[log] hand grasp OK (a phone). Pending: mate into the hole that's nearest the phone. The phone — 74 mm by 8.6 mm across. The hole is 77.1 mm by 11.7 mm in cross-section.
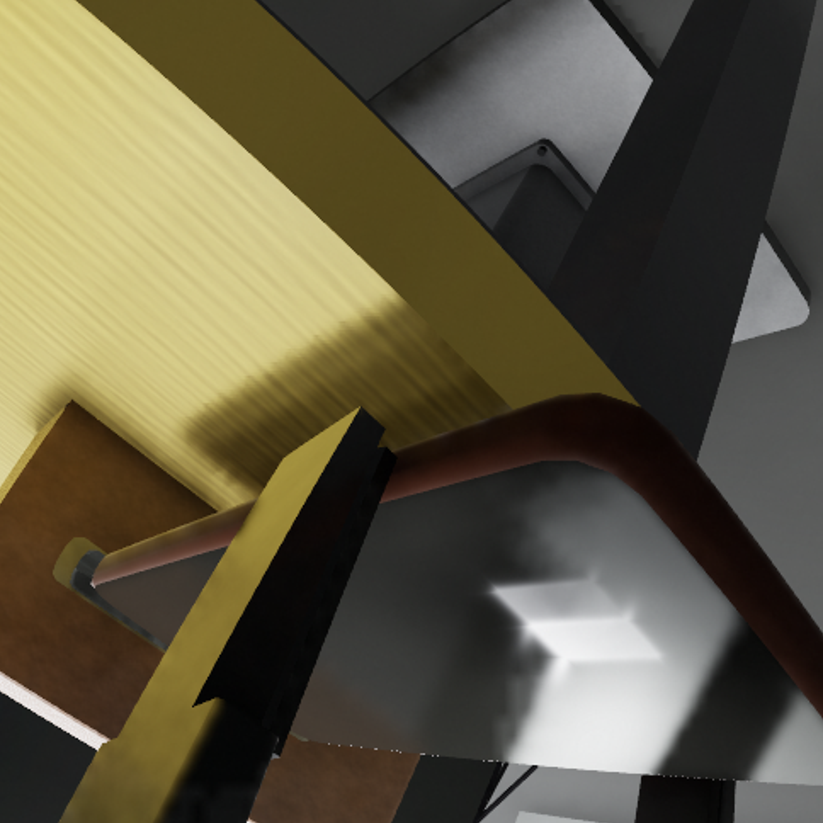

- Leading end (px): (205, 655)
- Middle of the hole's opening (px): (196, 645)
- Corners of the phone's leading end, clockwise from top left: (109, 565), (308, 709), (295, 735), (92, 592)
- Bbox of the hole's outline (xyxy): [73, 550, 307, 731]
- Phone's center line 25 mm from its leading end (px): (251, 653)
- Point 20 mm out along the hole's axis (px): (229, 643)
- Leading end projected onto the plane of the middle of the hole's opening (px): (185, 656)
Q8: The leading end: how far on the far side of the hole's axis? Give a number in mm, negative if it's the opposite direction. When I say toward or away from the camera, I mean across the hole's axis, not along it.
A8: -3.3
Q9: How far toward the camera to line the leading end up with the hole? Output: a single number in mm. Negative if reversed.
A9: -3.3
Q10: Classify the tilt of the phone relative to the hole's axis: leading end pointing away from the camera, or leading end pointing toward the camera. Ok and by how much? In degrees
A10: 0°
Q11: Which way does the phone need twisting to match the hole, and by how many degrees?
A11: Counterclockwise, 2°
